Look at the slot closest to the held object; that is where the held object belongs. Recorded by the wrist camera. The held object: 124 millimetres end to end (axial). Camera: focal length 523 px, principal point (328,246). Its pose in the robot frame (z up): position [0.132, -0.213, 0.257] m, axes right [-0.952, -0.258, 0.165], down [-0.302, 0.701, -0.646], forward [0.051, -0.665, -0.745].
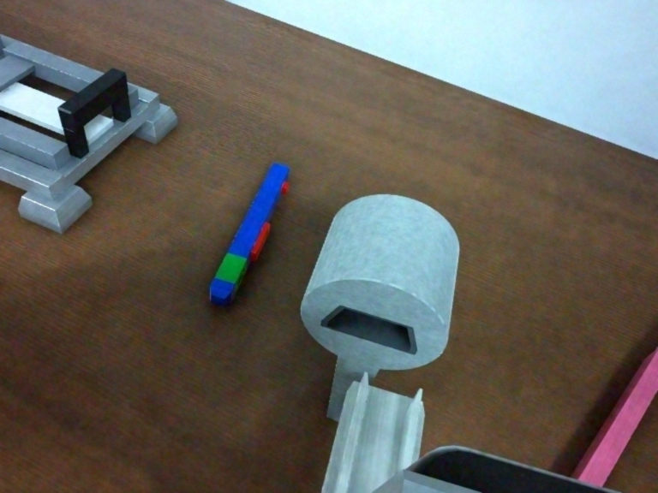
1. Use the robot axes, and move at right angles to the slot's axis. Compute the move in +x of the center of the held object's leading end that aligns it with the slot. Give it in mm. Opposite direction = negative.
13

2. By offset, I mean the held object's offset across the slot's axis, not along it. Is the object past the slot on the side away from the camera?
Yes

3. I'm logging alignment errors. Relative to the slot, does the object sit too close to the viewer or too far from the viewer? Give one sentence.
It sits too far from the viewer.

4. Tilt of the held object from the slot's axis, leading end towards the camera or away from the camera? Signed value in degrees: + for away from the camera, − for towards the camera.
-1

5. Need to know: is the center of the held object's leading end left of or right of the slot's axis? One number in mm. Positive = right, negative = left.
11

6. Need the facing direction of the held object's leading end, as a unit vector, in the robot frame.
[0.01, -1.00, 0.01]

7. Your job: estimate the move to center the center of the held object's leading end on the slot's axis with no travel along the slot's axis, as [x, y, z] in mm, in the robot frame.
[13.3, 0.0, 14.6]

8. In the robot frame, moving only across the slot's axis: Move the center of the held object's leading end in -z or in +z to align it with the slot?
+z

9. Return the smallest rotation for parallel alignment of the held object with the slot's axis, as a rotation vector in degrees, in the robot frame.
[1, 0, -1]

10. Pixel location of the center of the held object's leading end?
(390,387)

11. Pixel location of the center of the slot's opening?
(371,328)

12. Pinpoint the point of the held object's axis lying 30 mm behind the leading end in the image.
(374,466)

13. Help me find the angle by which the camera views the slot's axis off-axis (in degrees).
55°

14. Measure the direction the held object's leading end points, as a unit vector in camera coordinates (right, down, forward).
[0.25, -0.71, 0.66]

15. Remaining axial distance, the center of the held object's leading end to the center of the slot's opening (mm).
12 mm

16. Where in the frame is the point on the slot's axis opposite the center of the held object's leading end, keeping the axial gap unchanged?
(364,356)

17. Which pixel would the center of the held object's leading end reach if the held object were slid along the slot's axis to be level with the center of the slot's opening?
(395,359)
